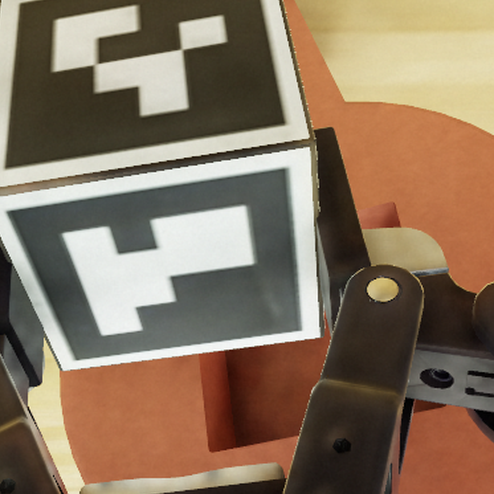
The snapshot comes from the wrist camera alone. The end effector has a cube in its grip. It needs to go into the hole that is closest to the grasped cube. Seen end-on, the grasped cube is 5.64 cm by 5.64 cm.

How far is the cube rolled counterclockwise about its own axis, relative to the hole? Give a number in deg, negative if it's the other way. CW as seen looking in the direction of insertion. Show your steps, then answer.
Across its leading end, its midline runs from (62, 270) to (305, 235)
Matched to the hole, that would run from (62, 269) to (305, 236)
So it's rolled about 1° counterclockwise
=> 1
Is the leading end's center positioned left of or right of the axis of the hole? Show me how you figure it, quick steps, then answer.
Leading end at (181, 253), hole at (304, 323)
Gap along the axis ≈ 41.9 mm
Pushed straight in, it lands at (236, 327)
Its miss has a component of 67.9 px left
Scale that way ≈ 3.75 px/mm
Offset = 67.9 / 3.75 = 18.1 mm
=> left
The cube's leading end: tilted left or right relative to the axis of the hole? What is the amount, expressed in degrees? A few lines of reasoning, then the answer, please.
Leading end at (181, 253)
50 mm back along its center line: (142, 86)
If it were straight, that would be at (87, 125)
The difference has a component of 52.5 px right
At about 5.09 px/mm, that's 52.5 / 5.09 = 10.3 mm
Its tail end leans asin(10.3 / 50) = 12° that way, so its leading end points left
=> left, 12 degrees
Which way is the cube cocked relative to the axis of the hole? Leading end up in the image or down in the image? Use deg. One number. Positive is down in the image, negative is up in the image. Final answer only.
8
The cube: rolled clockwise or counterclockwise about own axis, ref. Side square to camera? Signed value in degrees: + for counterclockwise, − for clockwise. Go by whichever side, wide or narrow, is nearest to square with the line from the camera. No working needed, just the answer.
-7
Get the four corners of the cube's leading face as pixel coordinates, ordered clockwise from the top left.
(65, 184), (287, 149), (326, 339), (59, 373)
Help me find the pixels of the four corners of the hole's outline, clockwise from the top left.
(188, 256), (394, 200), (447, 406), (208, 453)
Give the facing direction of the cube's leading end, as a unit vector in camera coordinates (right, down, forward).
[0.19, 0.62, 0.76]
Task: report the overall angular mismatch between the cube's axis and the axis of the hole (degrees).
15 degrees
